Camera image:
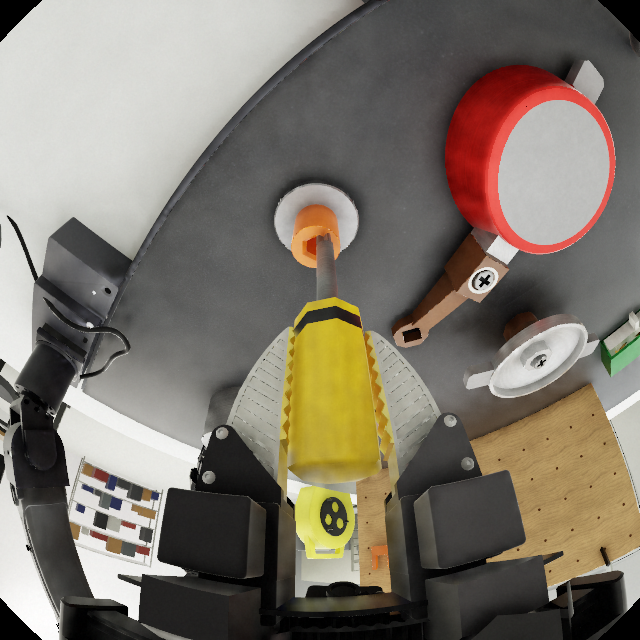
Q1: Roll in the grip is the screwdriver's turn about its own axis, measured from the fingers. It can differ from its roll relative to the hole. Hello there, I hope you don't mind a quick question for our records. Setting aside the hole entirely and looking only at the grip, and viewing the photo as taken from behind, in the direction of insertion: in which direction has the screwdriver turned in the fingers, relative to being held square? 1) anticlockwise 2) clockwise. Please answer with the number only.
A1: 1
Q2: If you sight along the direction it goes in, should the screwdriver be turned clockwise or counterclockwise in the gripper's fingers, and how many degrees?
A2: Clockwise, 11 degrees
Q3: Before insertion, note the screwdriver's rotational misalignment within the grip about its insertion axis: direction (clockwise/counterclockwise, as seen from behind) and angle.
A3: Counterclockwise, 11°
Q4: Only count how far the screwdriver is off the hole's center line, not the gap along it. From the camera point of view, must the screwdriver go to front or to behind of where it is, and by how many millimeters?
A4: To behind, 6.2 mm
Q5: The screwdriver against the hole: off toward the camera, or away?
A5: toward the camera
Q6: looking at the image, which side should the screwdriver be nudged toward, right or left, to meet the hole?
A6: left
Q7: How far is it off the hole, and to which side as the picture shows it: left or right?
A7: 4.8 mm to the right
